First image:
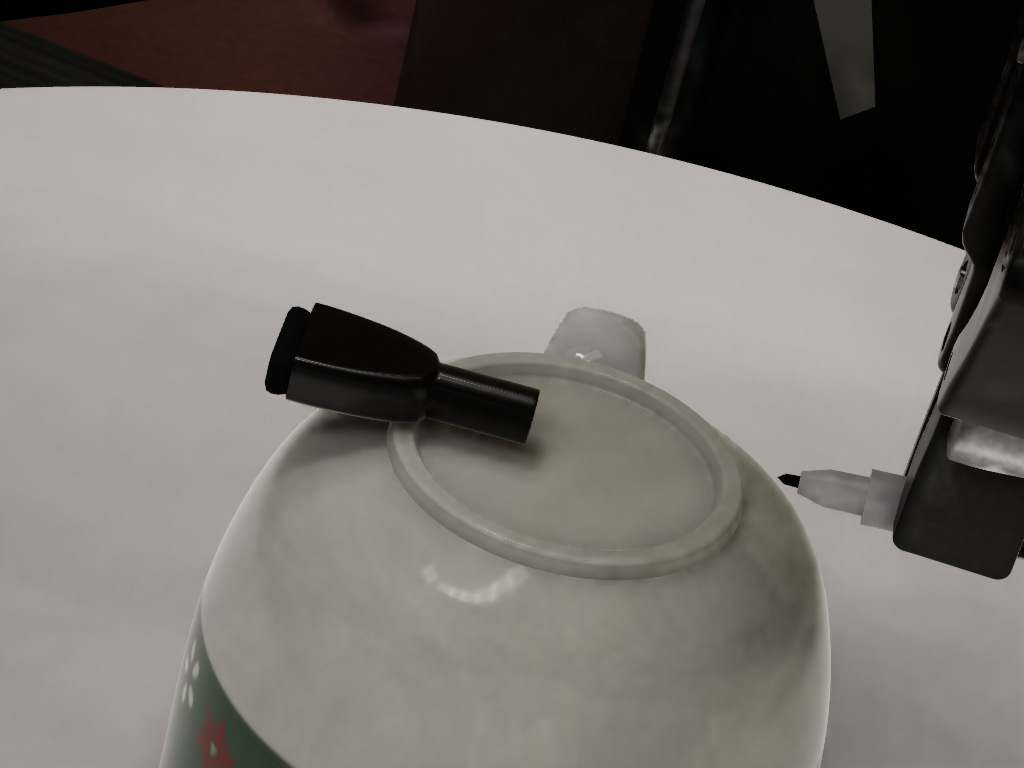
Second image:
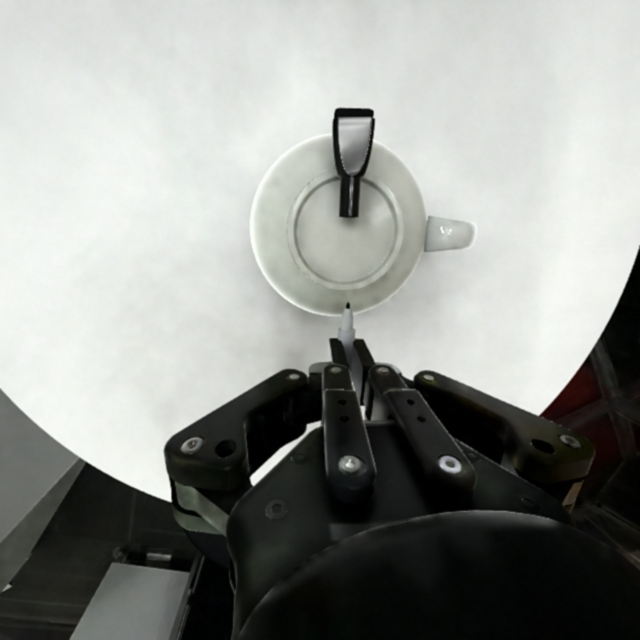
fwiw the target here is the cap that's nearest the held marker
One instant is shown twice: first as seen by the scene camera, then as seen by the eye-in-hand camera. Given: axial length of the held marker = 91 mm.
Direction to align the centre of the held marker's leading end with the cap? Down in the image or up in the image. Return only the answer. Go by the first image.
down
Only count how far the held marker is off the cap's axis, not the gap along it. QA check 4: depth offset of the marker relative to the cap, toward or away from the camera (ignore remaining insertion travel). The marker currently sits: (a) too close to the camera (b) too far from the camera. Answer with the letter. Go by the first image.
b
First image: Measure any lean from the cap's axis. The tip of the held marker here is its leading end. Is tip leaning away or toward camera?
away
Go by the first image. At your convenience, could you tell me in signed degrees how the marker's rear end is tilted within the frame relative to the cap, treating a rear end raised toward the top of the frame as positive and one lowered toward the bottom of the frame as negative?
+3°
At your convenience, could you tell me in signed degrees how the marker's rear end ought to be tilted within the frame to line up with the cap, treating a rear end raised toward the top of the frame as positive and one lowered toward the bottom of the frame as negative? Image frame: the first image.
-3°
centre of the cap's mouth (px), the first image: (533, 417)
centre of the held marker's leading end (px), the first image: (776, 477)
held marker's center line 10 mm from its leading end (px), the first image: (832, 489)
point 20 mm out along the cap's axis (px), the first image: (642, 447)
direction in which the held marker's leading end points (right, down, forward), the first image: [-0.97, -0.21, 0.07]
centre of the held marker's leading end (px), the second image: (348, 301)
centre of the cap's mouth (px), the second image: (348, 217)
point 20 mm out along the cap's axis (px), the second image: (346, 257)
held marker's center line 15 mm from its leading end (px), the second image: (346, 327)
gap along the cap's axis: 44.2 mm
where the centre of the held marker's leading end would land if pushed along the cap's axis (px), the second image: (352, 217)
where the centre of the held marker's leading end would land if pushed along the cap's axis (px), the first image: (534, 411)
